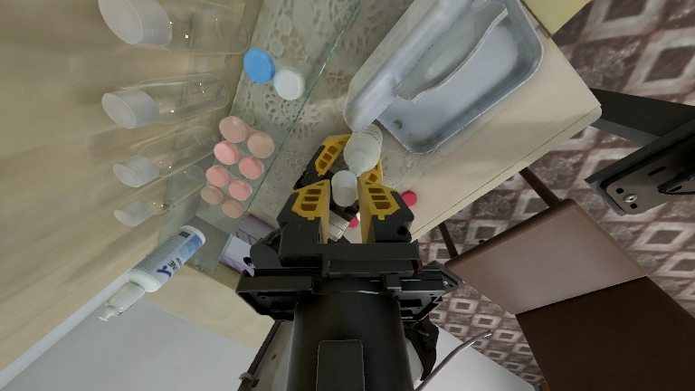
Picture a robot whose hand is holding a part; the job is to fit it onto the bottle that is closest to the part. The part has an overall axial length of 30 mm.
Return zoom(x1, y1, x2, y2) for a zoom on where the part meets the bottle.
zoom(280, 140, 380, 240)
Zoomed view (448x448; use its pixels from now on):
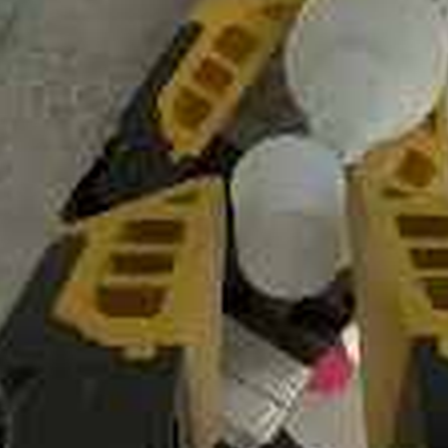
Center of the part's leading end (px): (288, 188)
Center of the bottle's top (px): (334, 154)
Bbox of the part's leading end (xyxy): [231, 134, 344, 238]
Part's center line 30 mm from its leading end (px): (290, 255)
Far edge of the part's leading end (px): (273, 237)
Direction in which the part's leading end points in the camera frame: [-0.03, -0.48, 0.88]
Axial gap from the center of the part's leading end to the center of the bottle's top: 13.7 mm
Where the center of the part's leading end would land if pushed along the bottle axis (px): (299, 158)
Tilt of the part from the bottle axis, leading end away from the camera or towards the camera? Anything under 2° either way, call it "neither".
Away
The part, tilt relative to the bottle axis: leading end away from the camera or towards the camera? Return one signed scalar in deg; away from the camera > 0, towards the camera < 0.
+9
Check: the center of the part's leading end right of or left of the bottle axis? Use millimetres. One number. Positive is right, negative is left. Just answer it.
-7.3
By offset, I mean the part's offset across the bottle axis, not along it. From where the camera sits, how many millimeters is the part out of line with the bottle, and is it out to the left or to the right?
7.3 mm, to the left
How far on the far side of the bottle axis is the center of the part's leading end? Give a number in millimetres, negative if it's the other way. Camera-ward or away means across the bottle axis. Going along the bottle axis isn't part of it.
+4.0
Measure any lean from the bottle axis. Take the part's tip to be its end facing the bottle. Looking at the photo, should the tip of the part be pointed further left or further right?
It should be pointed further right.
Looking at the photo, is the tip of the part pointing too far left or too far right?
It's pointing too far left.
